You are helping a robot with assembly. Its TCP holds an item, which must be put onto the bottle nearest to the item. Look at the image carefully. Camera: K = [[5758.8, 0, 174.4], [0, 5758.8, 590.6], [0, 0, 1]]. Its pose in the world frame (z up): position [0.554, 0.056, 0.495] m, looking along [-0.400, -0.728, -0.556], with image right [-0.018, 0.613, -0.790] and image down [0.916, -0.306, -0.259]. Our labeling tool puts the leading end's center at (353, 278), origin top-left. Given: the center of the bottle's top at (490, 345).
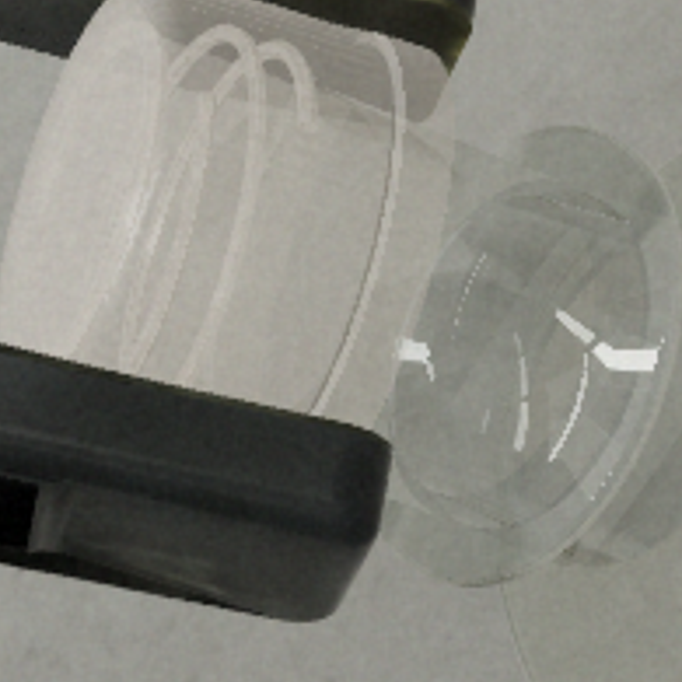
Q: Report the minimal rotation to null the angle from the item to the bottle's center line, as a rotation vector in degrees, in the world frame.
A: [-16, 6, 0]
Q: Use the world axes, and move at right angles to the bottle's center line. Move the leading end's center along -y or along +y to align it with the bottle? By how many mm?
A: 1 mm +y
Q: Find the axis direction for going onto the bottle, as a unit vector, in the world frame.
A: [0.00, 0.00, -1.00]
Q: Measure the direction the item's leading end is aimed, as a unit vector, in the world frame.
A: [0.11, 0.28, -0.95]
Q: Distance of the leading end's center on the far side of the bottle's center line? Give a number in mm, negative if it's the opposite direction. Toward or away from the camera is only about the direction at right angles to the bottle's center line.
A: 1
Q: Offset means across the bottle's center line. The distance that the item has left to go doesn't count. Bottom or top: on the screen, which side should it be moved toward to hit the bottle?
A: bottom
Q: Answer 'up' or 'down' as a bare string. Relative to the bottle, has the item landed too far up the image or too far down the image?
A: up
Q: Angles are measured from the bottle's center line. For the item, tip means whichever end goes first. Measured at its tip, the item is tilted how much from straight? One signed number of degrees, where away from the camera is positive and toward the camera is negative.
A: -17°
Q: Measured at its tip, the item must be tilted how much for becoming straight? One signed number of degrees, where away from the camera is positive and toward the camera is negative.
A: +17°
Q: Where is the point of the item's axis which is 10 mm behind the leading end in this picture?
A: (210, 234)
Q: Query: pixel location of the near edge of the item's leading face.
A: (421, 308)
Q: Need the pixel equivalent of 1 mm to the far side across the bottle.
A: 9.0
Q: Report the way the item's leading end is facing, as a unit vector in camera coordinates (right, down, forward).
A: [0.92, 0.26, 0.28]
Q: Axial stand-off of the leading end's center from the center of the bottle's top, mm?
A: 11 mm
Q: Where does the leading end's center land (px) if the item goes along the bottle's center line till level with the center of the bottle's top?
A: (484, 327)
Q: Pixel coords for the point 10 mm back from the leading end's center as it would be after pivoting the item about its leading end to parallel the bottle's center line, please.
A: (231, 232)
